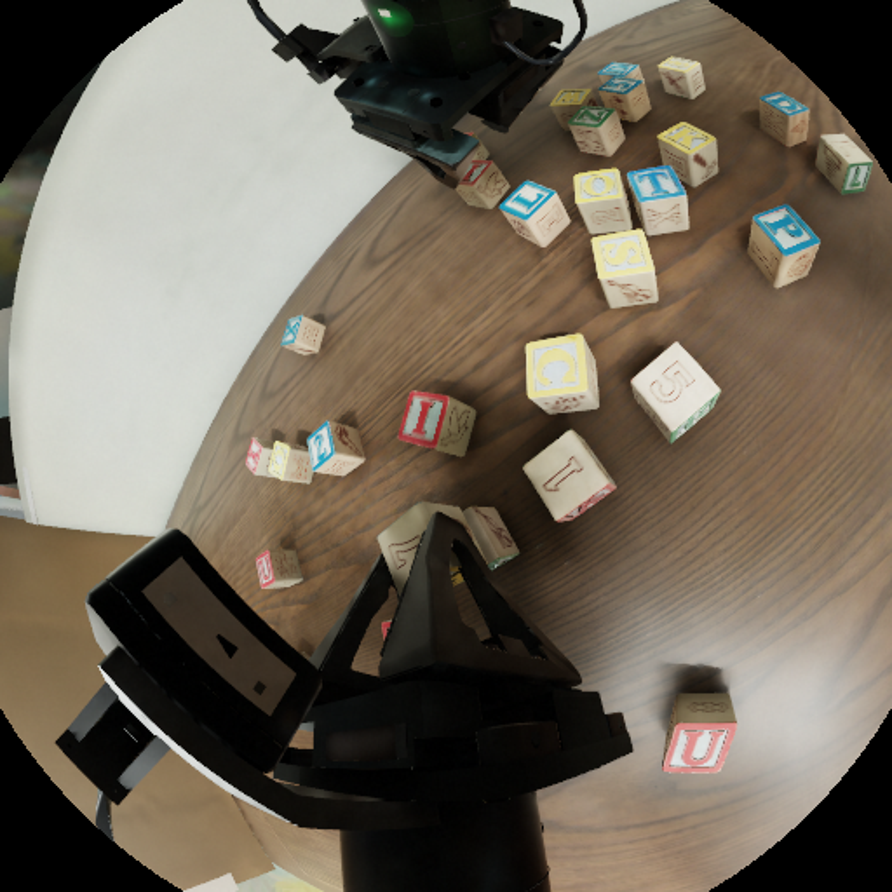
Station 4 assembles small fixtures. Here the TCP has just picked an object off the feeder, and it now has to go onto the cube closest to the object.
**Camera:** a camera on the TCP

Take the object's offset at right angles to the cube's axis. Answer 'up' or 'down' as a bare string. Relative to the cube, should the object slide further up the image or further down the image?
up
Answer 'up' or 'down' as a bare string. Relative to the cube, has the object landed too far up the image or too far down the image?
down
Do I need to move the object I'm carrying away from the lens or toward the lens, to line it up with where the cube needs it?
I need to move it away from the lens.
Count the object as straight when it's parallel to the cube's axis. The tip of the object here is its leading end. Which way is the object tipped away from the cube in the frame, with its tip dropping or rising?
dropping
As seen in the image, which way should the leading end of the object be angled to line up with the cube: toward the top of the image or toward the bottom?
top
